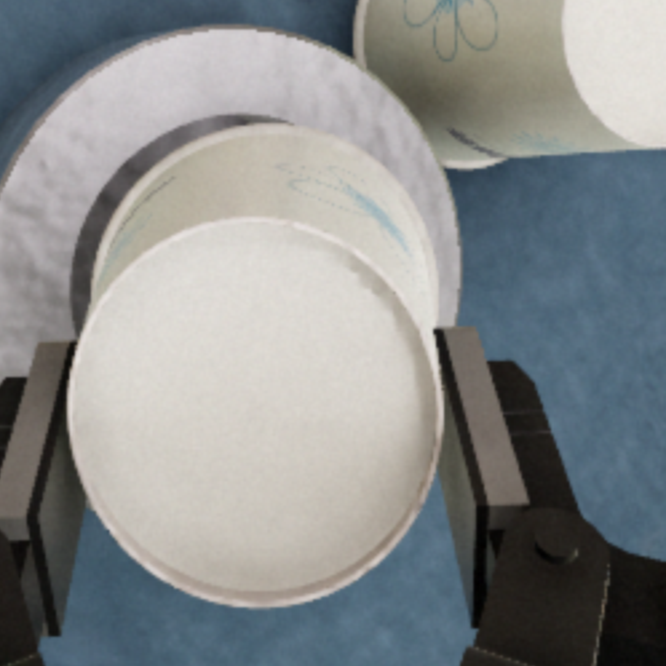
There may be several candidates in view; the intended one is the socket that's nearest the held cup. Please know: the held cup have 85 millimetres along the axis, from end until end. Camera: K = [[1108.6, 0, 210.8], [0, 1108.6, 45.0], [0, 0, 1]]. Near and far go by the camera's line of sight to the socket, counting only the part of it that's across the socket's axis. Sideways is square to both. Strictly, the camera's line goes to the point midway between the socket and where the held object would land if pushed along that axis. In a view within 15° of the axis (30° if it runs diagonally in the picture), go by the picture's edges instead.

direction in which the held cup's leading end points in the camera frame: [0.06, 0.05, 1.00]
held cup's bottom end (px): [268, 301]

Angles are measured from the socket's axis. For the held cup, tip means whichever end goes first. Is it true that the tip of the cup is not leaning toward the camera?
Yes

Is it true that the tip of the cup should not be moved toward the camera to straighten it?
No
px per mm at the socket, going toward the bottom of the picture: 4.4
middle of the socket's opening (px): [236, 280]
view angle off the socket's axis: 21°
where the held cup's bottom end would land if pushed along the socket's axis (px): [241, 285]
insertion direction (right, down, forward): [-0.30, 0.02, 0.95]
